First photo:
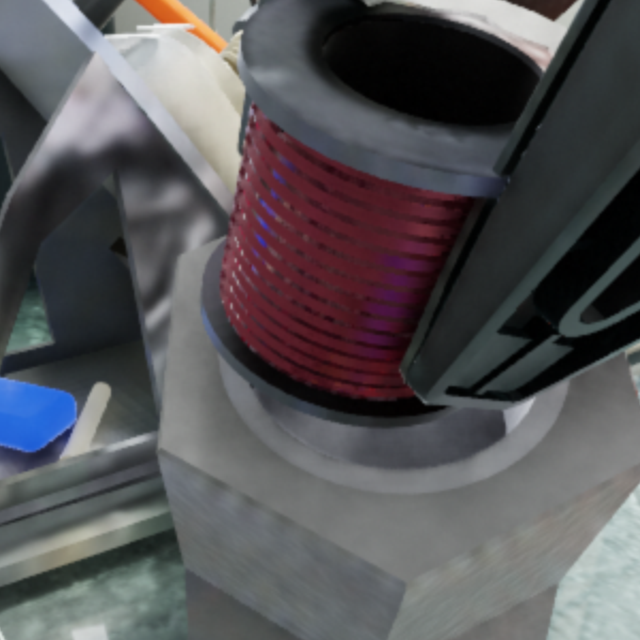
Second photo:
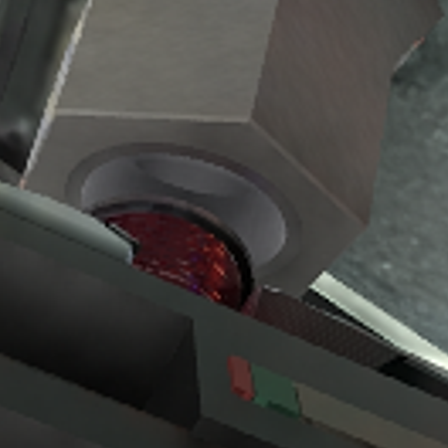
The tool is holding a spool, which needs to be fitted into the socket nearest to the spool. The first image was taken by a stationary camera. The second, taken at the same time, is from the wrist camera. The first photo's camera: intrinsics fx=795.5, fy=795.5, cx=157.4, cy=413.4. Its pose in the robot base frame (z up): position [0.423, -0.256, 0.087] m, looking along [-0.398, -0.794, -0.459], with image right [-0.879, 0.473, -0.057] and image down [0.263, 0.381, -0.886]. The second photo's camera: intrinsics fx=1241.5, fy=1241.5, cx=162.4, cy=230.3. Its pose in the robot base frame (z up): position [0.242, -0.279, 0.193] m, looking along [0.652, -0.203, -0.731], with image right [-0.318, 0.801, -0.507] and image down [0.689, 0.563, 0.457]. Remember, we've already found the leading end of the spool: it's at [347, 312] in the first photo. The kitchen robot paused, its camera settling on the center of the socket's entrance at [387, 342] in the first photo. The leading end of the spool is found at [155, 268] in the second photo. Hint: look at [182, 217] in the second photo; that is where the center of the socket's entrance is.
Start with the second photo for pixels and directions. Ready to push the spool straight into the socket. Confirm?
Not yet. Swing the spool's tail end 13° away from the camera, pivoting on its leading end. Shift the spool 2 mm right and 5 mm toward the camera. Then guide it straight in.
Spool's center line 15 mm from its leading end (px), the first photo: [391, 186]
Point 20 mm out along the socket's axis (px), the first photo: [414, 204]
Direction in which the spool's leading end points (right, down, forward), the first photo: [-0.08, 0.64, 0.76]
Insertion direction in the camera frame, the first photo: [0.12, 0.54, 0.83]
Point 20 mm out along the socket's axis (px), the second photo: [153, 331]
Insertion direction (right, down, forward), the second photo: [0.22, -0.82, 0.52]
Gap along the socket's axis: 7 mm
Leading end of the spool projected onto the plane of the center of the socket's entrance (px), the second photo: [165, 230]
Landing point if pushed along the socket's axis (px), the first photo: [342, 354]
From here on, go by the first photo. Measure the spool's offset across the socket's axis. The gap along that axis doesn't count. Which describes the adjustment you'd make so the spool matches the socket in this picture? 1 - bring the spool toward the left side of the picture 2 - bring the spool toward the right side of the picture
2
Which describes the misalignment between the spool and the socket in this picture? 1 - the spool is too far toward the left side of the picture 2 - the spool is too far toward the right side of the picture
1
